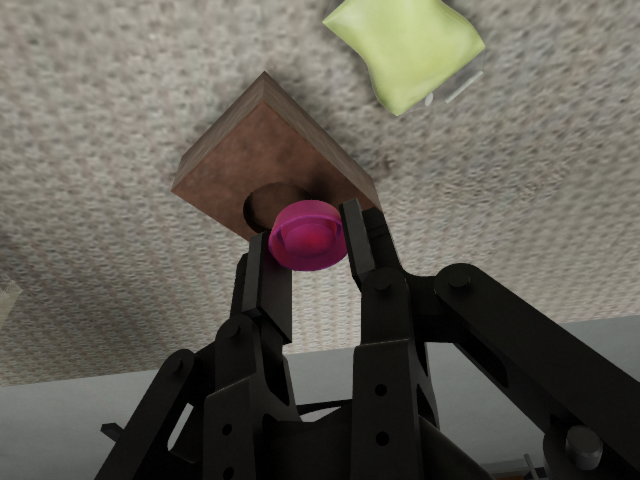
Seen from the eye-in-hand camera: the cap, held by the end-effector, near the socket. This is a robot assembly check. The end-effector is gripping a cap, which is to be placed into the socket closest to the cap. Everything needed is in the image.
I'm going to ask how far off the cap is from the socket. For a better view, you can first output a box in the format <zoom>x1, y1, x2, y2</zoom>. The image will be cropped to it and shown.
<zoom>140, 30, 390, 280</zoom>
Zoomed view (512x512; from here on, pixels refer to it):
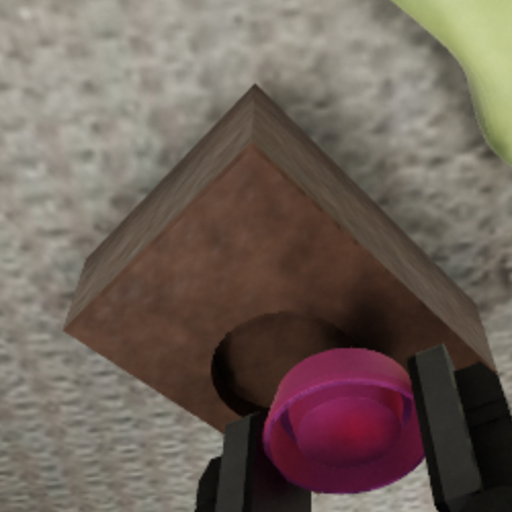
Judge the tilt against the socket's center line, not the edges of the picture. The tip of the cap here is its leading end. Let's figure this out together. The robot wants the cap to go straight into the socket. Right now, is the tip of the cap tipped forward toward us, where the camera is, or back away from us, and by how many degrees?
Forward toward us, 3 degrees.
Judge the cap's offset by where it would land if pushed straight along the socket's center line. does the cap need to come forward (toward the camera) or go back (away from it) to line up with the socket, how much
back, 14 mm
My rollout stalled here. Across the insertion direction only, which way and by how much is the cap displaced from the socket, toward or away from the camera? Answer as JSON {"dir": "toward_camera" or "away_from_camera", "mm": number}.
{"dir": "toward_camera", "mm": 14}
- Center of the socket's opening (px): [287, 374]
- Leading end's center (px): [344, 398]
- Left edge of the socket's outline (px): [211, 377]
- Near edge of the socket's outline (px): [282, 311]
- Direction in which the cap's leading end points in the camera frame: [-0.11, -0.73, 0.67]
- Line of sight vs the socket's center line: 40°
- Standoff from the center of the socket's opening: 25 mm
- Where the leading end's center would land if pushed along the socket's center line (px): [337, 319]
